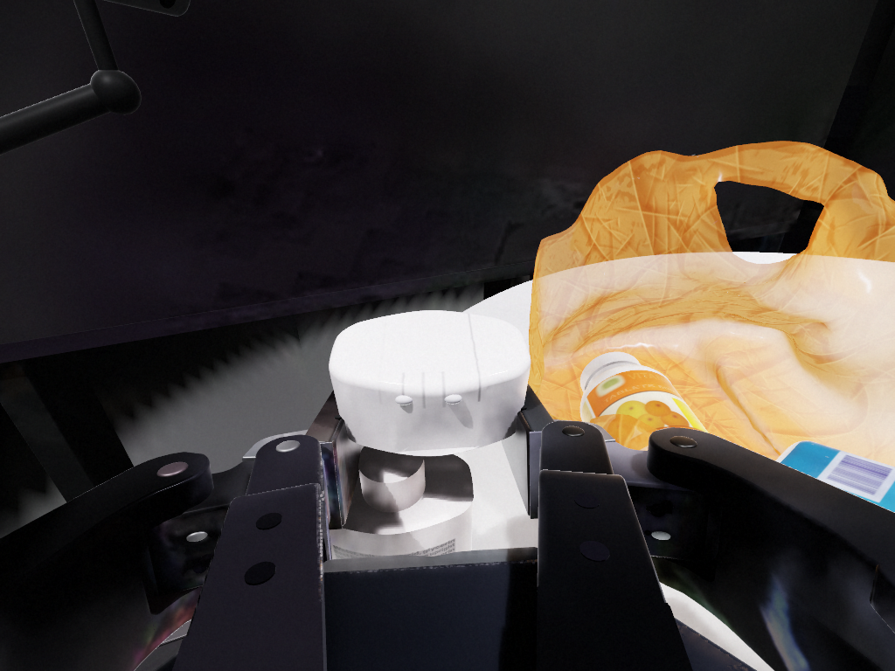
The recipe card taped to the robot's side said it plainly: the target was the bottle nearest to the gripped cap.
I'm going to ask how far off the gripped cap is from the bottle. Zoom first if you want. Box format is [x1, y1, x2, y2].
[330, 260, 580, 510]
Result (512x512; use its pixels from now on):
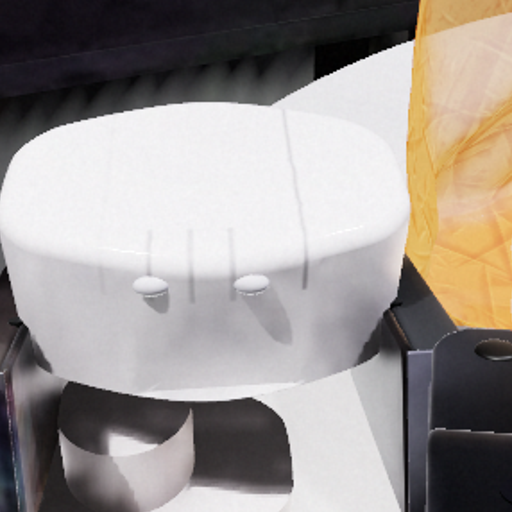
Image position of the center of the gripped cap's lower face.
[208, 304]
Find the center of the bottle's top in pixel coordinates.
[123, 402]
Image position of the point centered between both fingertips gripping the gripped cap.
[210, 309]
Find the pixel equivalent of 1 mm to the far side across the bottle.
5.6
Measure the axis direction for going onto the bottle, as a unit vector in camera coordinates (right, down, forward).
[0.01, 0.86, 0.51]
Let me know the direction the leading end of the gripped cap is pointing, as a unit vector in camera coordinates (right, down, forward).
[0.00, 0.81, 0.58]
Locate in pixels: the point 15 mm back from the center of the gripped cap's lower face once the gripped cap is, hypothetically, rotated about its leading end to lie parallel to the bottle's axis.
[205, 206]
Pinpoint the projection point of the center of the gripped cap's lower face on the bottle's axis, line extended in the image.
[115, 317]
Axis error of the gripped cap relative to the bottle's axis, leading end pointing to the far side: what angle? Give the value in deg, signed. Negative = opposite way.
+5
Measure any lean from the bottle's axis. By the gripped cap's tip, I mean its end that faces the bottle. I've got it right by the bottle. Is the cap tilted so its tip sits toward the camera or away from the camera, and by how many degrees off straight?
Tip away from the camera, 5°
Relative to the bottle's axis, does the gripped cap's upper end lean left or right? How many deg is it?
0°
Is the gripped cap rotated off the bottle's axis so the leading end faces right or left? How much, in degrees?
0°
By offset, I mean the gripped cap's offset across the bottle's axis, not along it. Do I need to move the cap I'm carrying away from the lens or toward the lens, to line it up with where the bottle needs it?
I need to move it toward the lens.
